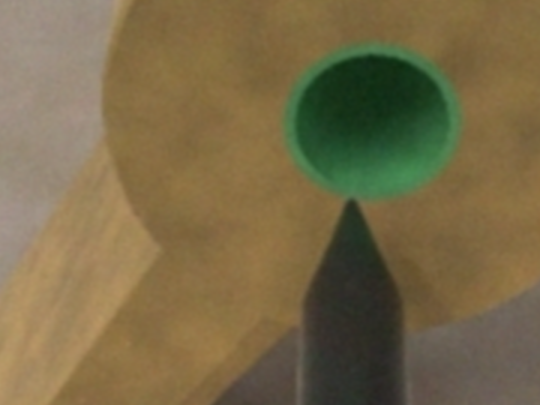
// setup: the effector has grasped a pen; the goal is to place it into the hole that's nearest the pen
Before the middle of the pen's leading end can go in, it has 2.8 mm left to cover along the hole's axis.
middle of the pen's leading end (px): [351, 198]
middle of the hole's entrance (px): [372, 124]
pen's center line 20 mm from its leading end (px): [353, 343]
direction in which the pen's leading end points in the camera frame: [0.00, -0.71, 0.70]
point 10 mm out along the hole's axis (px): [374, 190]
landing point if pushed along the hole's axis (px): [351, 180]
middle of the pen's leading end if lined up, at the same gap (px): [372, 142]

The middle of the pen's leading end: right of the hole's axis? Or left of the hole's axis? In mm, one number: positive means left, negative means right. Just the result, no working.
2.0

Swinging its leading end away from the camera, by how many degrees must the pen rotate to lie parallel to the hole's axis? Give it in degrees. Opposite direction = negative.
0.3

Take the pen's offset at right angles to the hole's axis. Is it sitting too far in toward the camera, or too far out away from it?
Too far out away from it

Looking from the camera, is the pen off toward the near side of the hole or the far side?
Far side
